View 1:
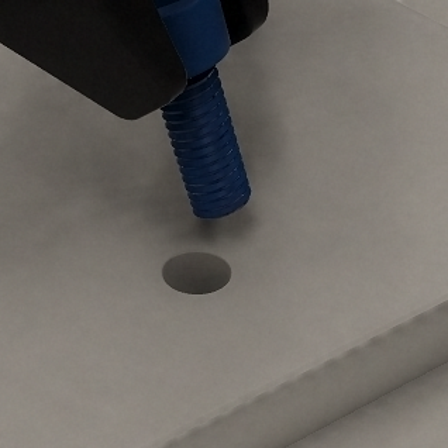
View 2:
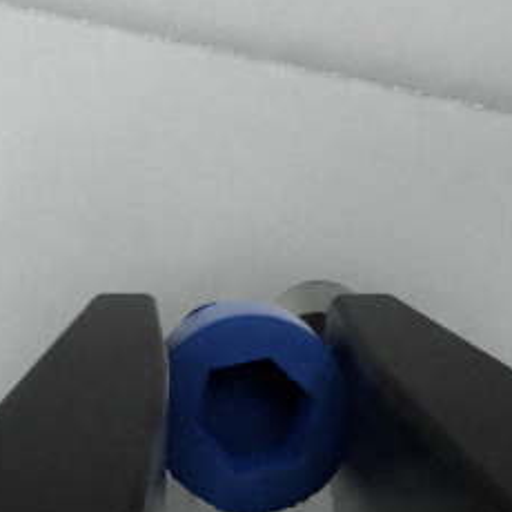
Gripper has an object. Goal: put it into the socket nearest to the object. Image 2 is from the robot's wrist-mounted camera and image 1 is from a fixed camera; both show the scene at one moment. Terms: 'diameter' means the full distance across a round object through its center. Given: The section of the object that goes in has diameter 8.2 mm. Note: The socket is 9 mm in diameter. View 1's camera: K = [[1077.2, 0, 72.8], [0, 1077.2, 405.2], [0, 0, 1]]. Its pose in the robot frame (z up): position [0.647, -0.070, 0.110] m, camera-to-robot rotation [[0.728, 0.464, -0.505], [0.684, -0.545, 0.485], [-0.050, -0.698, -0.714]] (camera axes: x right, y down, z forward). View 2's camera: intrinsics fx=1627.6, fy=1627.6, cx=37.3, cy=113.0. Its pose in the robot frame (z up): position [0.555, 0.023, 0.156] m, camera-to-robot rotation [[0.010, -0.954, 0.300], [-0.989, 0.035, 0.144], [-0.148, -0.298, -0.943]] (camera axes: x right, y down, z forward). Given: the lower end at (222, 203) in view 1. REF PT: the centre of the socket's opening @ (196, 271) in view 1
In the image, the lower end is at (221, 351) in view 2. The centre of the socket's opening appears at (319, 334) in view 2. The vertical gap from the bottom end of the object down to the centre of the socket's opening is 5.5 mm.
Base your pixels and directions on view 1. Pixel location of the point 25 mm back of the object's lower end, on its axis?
(170, 26)

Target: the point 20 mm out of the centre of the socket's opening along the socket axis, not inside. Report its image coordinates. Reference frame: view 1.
(201, 139)

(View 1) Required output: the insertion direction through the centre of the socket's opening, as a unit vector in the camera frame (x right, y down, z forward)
[0.05, 0.70, 0.71]

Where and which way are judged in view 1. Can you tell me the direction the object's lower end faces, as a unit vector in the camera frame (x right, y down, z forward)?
[0.33, 0.74, 0.58]

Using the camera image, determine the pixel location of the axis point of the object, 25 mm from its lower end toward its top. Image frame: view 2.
(247, 404)

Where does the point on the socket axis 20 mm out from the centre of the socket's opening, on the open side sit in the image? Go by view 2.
(324, 287)

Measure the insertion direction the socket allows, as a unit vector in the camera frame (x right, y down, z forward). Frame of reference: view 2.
[0.15, 0.30, 0.94]

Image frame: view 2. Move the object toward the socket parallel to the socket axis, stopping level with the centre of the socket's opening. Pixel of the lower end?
(223, 362)

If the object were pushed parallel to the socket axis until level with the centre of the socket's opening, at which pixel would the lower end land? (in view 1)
(220, 237)

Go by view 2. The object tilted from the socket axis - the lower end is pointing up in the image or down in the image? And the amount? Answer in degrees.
up, 17 degrees

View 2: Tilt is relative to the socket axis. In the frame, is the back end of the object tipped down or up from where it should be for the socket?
down

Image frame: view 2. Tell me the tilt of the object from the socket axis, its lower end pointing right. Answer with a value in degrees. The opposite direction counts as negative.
-6

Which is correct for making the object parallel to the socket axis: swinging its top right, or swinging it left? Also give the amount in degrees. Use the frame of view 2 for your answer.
left, 6 degrees

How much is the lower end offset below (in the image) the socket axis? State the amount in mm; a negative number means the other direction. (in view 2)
2.1

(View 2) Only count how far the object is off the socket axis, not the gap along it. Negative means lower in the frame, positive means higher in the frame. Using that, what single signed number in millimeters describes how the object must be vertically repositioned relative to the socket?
+2.1 mm

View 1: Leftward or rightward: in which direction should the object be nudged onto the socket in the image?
Leftward

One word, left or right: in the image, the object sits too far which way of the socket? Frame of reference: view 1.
right

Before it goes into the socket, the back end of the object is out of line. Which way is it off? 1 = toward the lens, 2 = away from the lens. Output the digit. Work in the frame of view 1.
2

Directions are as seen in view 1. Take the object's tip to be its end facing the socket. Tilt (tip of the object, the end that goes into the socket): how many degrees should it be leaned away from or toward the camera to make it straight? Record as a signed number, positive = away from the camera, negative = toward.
6°
